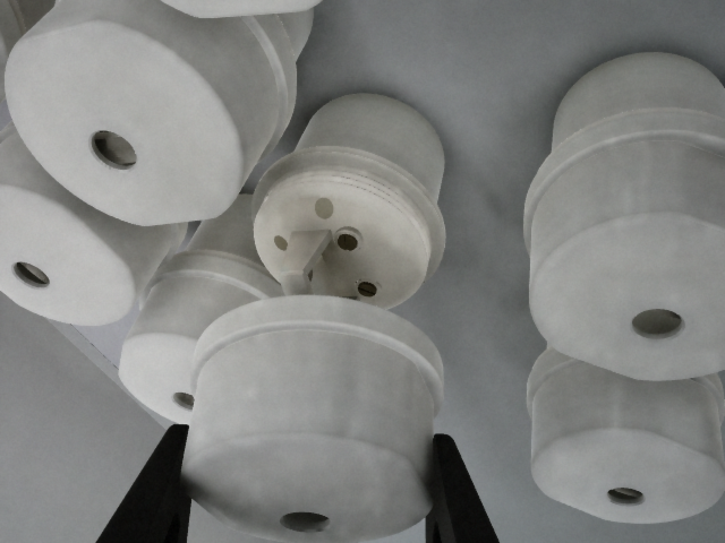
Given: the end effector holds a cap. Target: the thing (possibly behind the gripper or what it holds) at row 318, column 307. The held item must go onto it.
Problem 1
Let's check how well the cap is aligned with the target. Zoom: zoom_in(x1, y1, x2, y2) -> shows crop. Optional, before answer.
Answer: zoom_in(150, 203, 490, 543)
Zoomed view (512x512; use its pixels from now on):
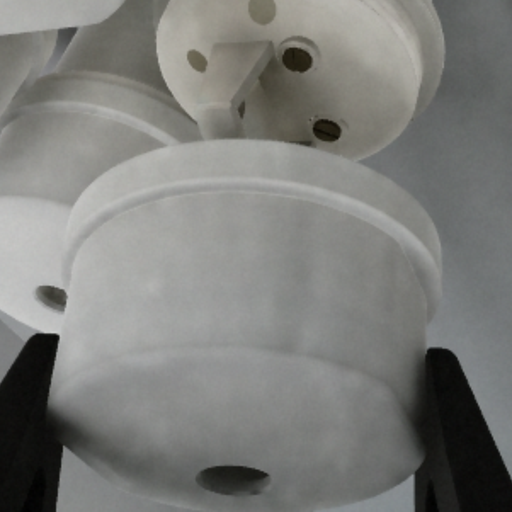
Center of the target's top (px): [236, 173]
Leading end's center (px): [254, 254]
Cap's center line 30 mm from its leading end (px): [235, 471]
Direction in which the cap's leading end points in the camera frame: [0.03, -0.75, 0.66]
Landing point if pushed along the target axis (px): [280, 176]
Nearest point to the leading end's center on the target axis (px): [208, 250]
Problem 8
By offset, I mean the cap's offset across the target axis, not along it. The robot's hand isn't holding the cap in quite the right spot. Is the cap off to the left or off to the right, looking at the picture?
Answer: It's off to the right.
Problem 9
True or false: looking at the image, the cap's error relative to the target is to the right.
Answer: True
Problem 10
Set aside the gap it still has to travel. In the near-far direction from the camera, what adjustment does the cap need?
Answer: Move it farther from the camera.
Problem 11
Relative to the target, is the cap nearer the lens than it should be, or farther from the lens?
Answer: Nearer
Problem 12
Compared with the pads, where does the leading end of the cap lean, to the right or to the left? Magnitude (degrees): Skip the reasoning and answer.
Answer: Right, 1.3°
